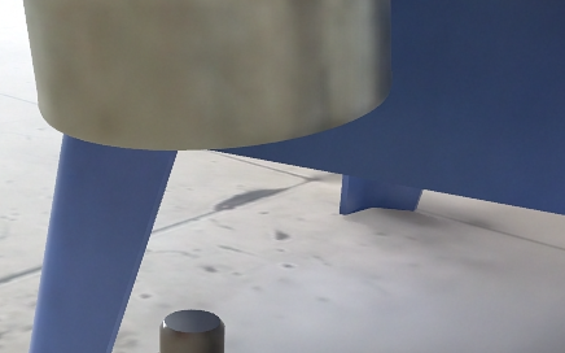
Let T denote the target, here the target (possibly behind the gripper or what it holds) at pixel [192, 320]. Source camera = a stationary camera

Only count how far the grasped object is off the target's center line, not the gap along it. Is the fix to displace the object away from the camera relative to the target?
No

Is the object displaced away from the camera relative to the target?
Yes

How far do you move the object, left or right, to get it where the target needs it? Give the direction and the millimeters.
3.7 mm left

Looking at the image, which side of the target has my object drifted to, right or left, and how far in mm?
Right, 3.7 mm

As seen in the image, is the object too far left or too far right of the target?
Too far right

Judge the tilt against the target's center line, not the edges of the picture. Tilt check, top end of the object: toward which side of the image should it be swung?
Right

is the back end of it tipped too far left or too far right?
left

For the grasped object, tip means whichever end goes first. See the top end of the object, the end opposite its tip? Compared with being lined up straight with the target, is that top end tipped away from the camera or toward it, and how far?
Toward the camera, 4 degrees.

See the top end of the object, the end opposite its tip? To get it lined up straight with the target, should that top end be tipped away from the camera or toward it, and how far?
Away from the camera, 4 degrees.

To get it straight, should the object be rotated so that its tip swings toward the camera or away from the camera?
Toward the camera
